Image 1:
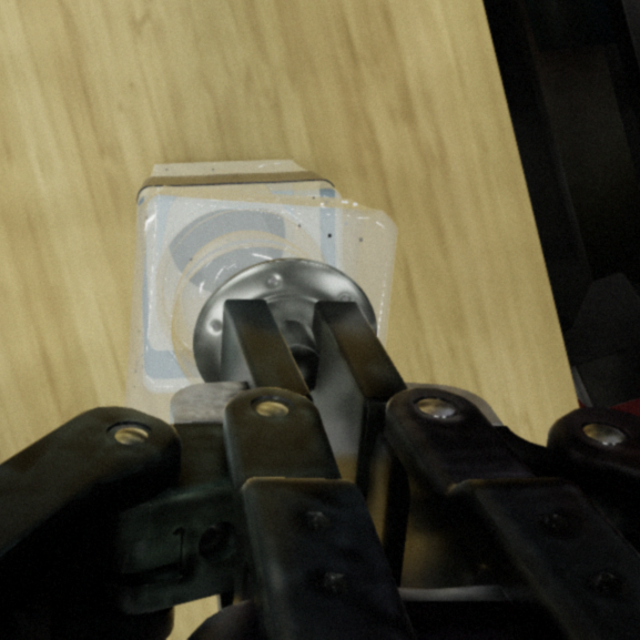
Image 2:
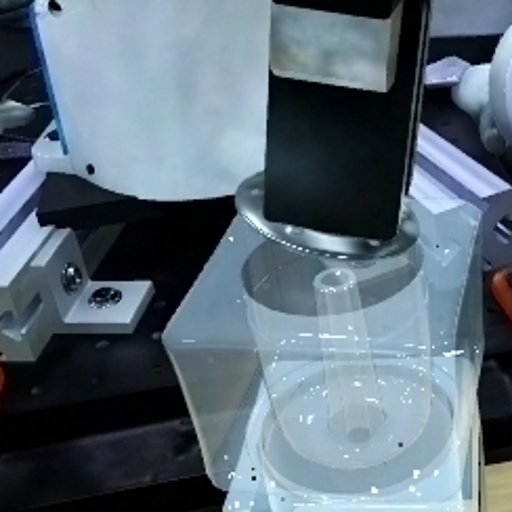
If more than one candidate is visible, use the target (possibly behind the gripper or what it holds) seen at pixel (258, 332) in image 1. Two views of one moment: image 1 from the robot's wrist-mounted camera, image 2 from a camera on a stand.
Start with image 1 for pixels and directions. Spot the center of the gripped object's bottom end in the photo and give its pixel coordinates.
(284, 339)
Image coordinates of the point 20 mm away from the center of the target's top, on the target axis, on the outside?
(266, 360)
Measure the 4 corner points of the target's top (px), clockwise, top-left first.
(138, 195), (400, 214), (376, 467), (121, 446)
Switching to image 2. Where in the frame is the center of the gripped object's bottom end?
(328, 213)
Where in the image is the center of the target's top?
(332, 261)
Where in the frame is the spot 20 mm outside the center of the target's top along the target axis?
(315, 155)
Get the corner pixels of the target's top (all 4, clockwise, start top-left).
(244, 195), (482, 196), (449, 350), (153, 339)
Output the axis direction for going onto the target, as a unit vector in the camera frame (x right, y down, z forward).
[0.09, 0.84, 0.54]
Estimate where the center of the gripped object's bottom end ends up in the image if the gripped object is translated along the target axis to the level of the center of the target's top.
(333, 248)
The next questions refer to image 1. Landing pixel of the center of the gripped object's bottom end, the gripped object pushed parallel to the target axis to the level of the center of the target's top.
(280, 330)
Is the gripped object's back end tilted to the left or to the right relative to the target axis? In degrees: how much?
Right, 4 deg
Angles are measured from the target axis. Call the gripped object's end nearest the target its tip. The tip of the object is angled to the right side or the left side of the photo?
It is angled to the left side.
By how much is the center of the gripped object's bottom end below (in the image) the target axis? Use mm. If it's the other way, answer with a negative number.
0
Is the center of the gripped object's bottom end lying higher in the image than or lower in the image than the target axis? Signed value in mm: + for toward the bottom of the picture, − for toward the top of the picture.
0
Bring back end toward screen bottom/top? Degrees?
Toward screen top, 18°
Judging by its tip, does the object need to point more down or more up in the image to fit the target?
down
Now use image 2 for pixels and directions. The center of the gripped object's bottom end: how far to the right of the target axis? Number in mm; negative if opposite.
1
